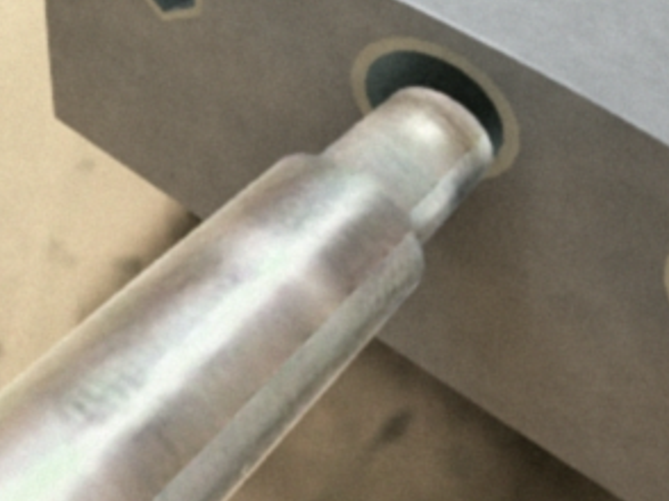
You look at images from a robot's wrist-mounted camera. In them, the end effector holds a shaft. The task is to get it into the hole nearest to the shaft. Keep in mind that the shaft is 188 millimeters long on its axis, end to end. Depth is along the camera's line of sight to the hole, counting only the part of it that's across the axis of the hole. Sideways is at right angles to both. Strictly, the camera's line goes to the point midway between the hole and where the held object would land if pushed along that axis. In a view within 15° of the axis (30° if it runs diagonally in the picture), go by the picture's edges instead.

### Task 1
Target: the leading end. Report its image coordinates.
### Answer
(440, 132)

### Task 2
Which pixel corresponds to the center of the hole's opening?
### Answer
(432, 109)

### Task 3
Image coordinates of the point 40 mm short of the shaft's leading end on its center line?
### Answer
(148, 408)

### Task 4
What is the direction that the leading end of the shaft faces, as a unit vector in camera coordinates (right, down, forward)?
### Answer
[0.61, -0.55, 0.57]

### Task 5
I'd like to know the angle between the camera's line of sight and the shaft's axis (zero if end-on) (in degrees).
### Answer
43°

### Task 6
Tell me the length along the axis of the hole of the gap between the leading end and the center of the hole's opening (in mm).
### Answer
5.8 mm

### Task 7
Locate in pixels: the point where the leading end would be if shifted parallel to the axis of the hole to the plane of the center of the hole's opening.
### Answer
(466, 107)

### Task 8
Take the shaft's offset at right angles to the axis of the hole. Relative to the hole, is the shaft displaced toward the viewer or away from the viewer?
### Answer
Toward the viewer

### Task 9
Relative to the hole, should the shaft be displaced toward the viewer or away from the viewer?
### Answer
Away from the viewer

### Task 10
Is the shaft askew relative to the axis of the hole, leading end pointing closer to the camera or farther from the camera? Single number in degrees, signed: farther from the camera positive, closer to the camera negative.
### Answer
-2
